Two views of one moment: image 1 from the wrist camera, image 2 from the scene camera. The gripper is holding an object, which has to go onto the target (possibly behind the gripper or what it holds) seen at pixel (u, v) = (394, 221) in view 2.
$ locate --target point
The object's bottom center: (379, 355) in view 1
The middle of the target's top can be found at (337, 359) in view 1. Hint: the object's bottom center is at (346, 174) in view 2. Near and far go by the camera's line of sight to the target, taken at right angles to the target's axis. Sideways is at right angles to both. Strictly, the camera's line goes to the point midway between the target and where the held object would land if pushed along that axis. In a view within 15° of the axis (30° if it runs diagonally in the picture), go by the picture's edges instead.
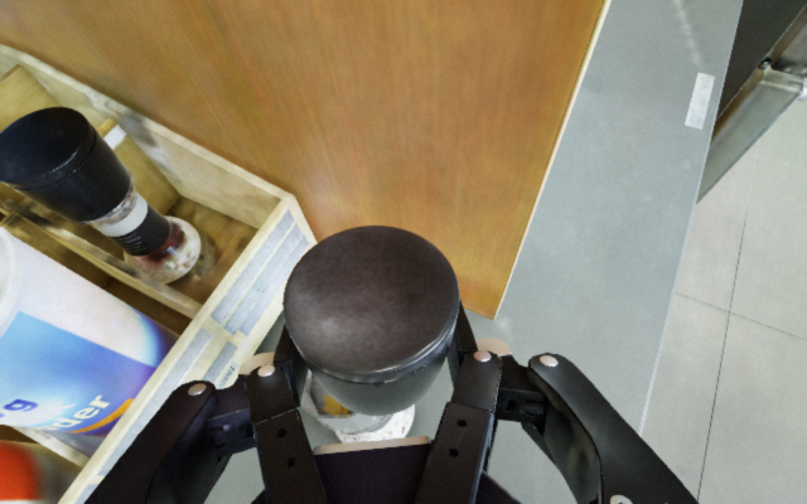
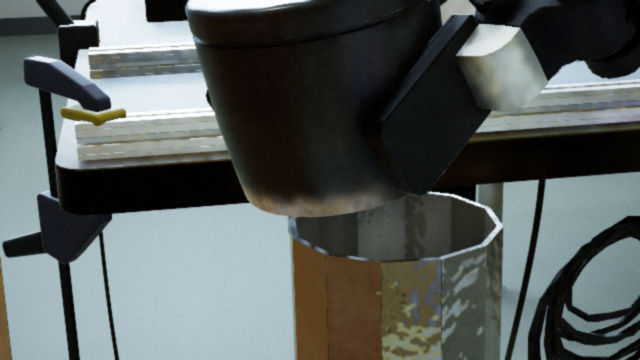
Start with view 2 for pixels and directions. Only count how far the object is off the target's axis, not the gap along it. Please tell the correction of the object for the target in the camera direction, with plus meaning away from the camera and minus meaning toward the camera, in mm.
-15.5 mm
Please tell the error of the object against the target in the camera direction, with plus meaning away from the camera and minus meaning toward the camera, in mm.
+15.5 mm
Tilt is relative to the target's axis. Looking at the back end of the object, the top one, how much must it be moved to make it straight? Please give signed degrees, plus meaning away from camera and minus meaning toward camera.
+4°
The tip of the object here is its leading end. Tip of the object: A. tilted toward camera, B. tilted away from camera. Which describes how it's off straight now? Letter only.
B
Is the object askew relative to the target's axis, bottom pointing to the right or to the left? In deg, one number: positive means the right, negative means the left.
+10
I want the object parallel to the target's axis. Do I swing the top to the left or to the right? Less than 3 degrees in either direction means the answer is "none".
right
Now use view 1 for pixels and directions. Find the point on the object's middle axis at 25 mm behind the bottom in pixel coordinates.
(375, 325)
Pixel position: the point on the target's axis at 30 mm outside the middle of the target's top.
(321, 338)
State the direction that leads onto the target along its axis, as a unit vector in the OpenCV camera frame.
[0.06, 0.47, 0.88]
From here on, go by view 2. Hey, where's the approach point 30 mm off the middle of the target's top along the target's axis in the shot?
(394, 97)
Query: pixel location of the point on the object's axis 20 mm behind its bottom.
(331, 98)
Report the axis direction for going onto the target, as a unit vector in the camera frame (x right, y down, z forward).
[0.02, 0.95, 0.31]
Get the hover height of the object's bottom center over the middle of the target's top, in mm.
6.7 mm
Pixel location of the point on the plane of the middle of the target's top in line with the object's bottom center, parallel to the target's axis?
(347, 200)
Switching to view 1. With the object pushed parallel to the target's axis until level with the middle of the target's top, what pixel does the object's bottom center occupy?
(381, 359)
